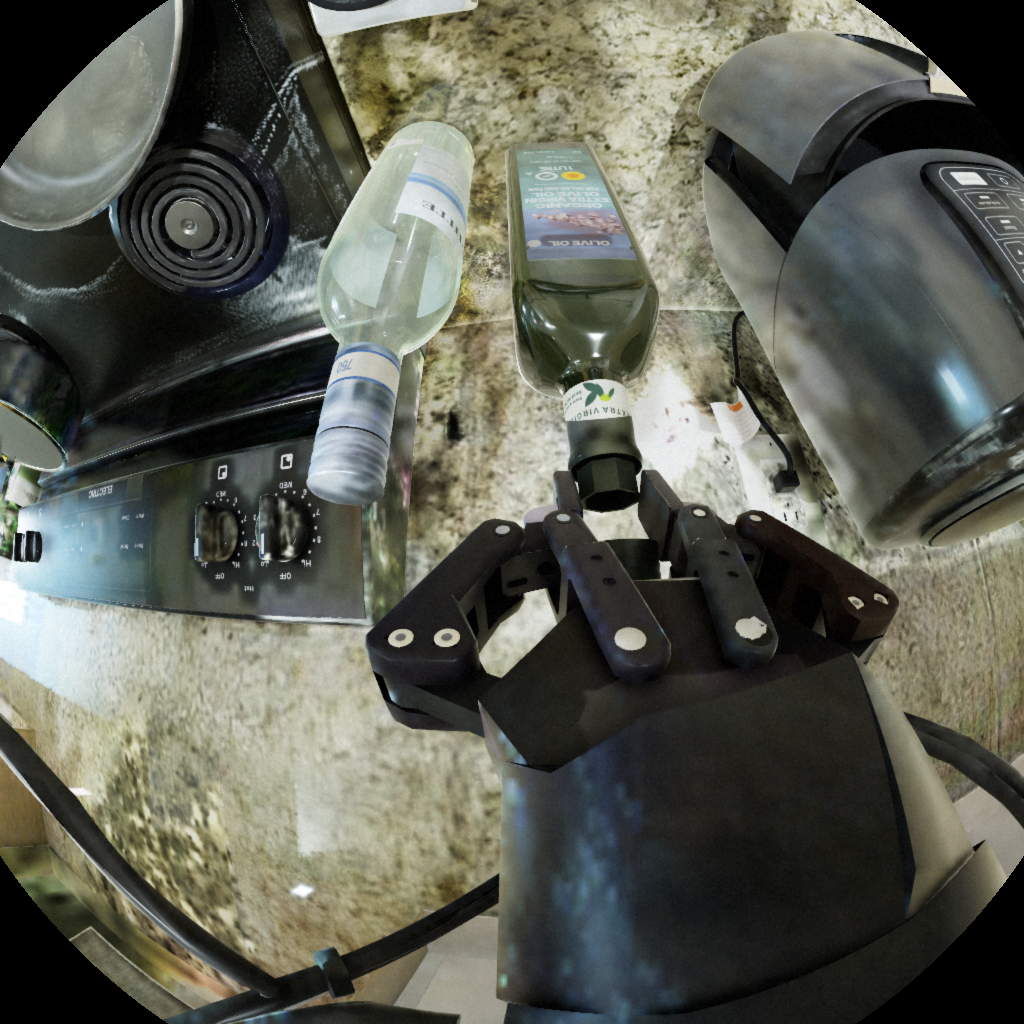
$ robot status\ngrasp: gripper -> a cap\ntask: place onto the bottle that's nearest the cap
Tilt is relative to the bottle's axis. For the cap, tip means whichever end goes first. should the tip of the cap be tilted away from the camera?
yes

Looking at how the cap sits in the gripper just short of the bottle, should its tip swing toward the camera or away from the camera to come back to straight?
Its tip should swing 8° away from the camera.

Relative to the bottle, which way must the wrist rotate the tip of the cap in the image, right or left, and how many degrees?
Left, 2 degrees

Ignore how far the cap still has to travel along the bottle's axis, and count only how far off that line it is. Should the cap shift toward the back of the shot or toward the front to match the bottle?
Toward the back

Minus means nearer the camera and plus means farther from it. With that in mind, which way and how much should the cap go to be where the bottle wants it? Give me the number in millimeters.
+11.9 mm

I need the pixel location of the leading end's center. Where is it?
(616, 546)

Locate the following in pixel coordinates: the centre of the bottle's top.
(610, 501)

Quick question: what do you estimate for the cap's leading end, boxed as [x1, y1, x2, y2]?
[573, 538, 658, 552]

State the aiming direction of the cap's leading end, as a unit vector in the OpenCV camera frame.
[-0.03, -0.97, 0.24]

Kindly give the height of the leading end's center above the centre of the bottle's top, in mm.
22.8 mm

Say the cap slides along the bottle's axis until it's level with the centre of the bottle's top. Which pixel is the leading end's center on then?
(609, 489)
